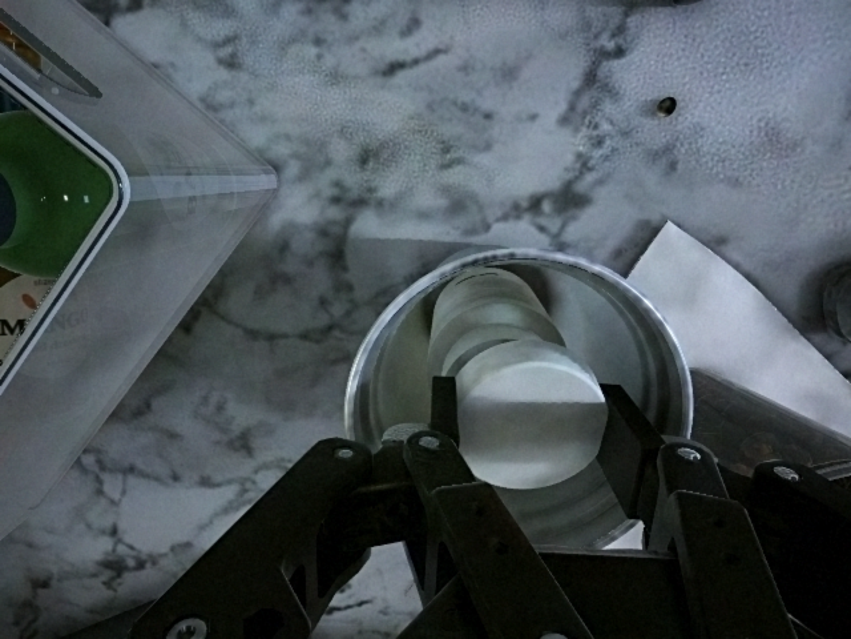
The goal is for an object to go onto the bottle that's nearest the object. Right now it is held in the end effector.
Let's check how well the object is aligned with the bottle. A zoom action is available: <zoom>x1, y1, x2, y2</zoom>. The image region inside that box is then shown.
<zoom>340, 270, 650, 580</zoom>
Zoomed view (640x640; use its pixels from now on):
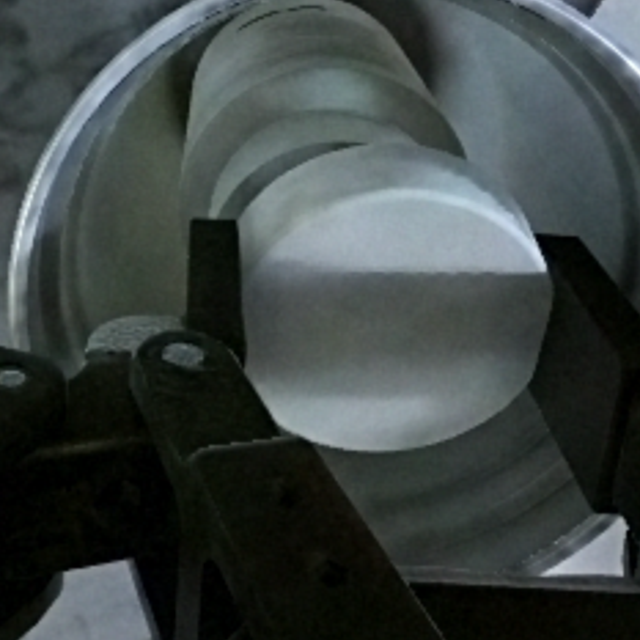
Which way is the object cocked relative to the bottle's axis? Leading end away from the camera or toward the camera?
Toward
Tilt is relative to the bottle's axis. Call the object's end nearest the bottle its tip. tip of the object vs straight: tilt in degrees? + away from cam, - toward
-11.9°
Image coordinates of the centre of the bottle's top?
(336,265)
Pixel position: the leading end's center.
(375,276)
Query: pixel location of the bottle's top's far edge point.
(365,379)
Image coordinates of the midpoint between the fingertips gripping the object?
(373,280)
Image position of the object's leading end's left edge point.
(224,310)
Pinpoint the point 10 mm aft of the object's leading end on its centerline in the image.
(386,319)
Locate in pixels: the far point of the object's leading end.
(404,392)
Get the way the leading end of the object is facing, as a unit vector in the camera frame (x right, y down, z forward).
[0.01, -0.46, 0.89]
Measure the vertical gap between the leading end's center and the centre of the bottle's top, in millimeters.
6.0 mm
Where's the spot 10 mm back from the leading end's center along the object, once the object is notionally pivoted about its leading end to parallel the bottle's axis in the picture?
(384,306)
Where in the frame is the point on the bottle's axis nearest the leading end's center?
(339,281)
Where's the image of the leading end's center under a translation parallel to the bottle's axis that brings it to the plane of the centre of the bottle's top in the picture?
(370,260)
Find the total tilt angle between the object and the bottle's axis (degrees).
11.9°
